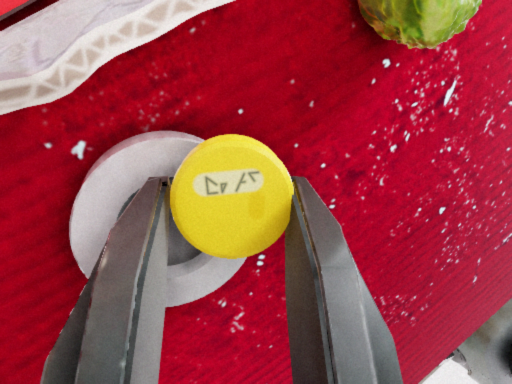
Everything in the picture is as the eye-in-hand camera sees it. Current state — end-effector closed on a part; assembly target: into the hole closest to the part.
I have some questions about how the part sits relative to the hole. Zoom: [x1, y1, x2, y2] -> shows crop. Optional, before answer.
[110, 50, 420, 360]
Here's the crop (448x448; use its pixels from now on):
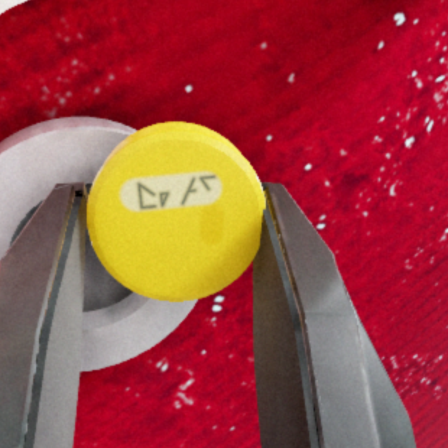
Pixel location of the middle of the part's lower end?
(176, 203)
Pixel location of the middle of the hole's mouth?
(93, 259)
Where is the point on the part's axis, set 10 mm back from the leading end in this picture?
(178, 218)
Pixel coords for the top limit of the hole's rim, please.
(86, 184)
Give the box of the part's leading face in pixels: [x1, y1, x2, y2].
[94, 122, 255, 277]
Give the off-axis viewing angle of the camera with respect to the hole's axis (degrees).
25 degrees
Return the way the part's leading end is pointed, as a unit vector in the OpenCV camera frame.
[-0.10, -0.26, 0.96]
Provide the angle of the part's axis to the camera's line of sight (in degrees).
15 degrees
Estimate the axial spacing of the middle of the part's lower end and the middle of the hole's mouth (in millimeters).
7.5 mm
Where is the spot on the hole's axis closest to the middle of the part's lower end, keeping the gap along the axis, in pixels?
(98, 275)
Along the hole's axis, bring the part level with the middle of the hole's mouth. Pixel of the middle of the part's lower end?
(165, 193)
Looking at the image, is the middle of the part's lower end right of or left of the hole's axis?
right
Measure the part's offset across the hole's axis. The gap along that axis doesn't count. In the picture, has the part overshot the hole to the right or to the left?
It has overshot to the right.
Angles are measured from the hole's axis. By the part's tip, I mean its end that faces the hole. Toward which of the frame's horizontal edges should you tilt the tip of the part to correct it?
Toward the top edge
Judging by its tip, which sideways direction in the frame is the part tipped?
Right
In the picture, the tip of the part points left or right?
right
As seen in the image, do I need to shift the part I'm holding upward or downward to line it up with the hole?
downward
